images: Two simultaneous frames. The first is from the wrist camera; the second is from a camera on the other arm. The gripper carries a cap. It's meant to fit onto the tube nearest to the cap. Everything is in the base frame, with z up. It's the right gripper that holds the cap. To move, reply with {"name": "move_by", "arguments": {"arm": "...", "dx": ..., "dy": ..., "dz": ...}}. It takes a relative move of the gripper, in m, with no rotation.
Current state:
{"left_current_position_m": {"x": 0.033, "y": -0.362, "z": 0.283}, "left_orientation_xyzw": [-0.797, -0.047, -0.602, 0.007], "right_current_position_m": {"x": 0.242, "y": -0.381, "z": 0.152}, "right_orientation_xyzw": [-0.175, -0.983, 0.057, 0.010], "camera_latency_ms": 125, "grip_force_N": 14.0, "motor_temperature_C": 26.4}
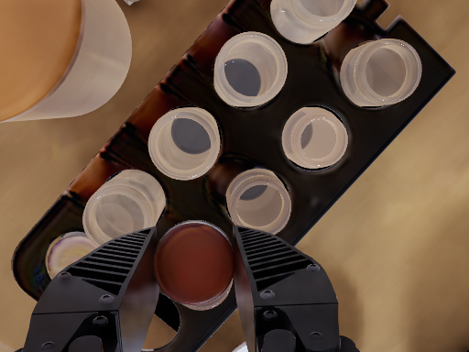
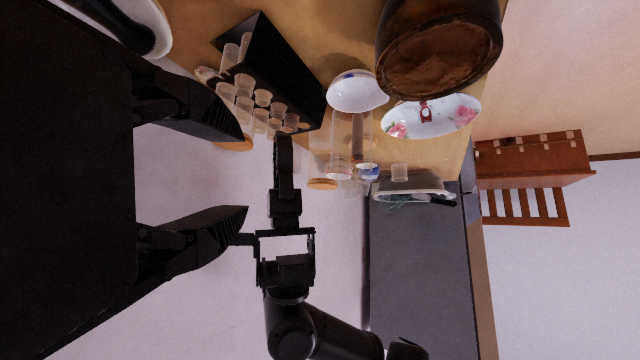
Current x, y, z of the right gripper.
{"x": 0.242, "y": -0.381, "z": 0.152}
